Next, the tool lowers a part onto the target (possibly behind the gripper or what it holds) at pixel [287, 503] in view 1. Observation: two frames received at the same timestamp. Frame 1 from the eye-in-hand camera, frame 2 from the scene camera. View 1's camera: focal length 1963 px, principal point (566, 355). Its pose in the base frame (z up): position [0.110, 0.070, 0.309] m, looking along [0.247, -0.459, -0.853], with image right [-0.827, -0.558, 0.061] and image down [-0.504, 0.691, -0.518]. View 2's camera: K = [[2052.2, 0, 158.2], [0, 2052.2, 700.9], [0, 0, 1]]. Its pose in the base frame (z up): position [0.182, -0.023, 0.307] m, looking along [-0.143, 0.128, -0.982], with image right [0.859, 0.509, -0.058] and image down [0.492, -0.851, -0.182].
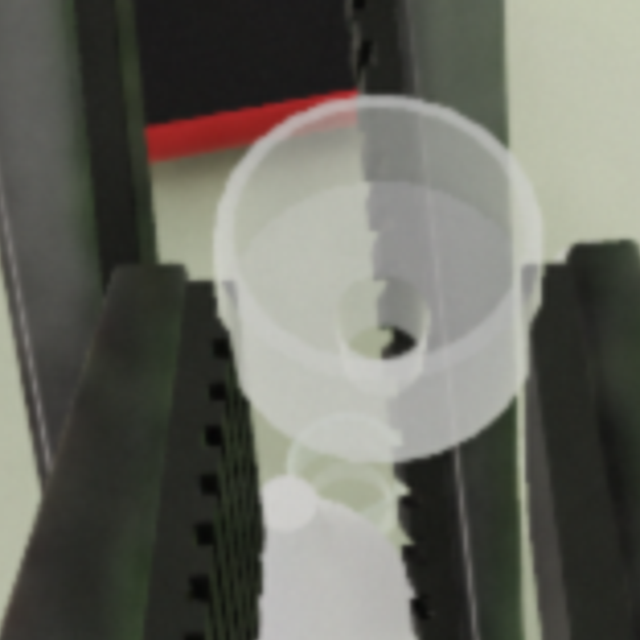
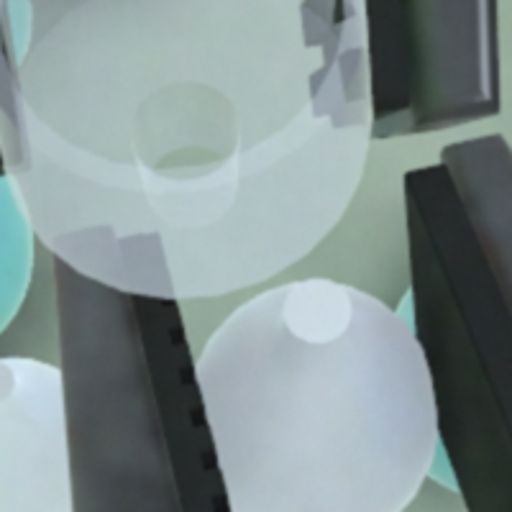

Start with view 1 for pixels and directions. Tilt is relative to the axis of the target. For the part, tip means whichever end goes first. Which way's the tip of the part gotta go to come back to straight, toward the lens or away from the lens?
Toward
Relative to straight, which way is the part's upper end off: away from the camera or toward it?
Its upper end is off toward the camera.
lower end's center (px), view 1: (382, 360)
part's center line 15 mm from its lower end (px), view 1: (380, 246)
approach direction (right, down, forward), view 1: [-0.06, 0.52, 0.85]
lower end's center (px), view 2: (191, 187)
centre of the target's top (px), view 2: (317, 310)
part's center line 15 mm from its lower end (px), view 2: (173, 36)
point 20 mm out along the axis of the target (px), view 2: (323, 181)
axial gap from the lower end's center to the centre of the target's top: 21 mm
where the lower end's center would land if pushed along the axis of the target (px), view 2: (204, 320)
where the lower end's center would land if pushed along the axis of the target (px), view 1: (388, 504)
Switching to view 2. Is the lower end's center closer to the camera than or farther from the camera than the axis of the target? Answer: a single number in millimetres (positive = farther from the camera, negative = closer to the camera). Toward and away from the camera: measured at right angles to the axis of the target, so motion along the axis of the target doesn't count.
0
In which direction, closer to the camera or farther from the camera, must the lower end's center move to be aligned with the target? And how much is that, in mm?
0 mm
